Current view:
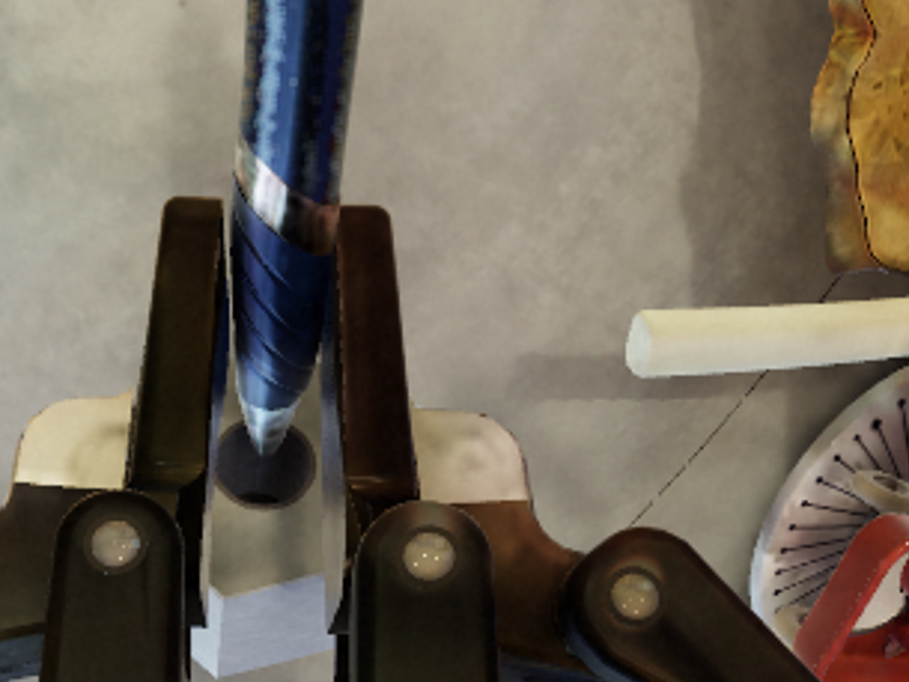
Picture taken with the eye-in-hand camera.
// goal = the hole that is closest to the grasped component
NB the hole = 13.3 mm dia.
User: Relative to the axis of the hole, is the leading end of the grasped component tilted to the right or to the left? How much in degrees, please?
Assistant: right, 1 deg

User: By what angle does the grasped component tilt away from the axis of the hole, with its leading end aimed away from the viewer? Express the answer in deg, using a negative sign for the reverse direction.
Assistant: -7

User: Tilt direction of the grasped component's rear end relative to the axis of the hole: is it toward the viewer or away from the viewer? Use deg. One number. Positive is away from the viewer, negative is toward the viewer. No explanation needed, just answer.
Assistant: 7

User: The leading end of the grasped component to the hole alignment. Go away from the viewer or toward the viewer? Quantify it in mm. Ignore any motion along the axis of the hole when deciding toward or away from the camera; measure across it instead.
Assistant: toward, 1.6 mm

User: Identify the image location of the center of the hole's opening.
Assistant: [262, 462]

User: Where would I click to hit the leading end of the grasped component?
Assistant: [265, 448]

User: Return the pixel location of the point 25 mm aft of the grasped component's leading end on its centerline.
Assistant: [276, 335]

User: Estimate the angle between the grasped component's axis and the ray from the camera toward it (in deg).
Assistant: 35 deg

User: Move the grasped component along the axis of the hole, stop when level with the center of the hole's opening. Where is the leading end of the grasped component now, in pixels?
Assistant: [265, 453]

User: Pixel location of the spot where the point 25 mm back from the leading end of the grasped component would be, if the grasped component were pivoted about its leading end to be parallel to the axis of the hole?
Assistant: [278, 356]
